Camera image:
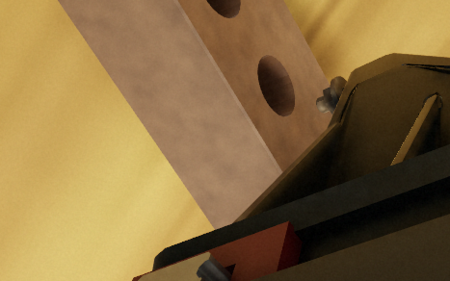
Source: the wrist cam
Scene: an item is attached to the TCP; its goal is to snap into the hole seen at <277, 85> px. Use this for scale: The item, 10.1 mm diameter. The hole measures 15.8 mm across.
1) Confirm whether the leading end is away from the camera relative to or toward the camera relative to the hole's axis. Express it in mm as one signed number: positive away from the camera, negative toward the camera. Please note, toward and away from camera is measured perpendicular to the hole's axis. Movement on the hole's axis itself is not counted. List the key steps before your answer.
Leading end at (319, 106), hole at (277, 85)
Gap along the axis ≈ 6.1 mm
Pushed straight in, it lands at (299, 113)
Its miss has a component of 11.5 px away from the camera
Scale that way ≈ 1.91 px/mm
Offset = 11.5 / 1.91 = 6.0 mm
=> 6.0
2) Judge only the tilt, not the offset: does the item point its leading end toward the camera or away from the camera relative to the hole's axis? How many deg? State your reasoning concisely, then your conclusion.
If it were straight, the item would be seen about 65° from end-on
It's seen about 63° from end-on
Its tail end leans 65 - 63 = 2° toward the camera, so its leading end points away from the camera
=> 2 degrees away
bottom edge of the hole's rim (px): (288, 116)
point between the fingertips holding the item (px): (408, 61)
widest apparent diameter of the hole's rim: 65 px
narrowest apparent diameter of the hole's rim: 31 px
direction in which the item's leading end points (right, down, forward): [-0.86, 0.36, 0.36]
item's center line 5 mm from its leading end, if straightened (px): (337, 99)
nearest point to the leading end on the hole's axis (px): (298, 77)
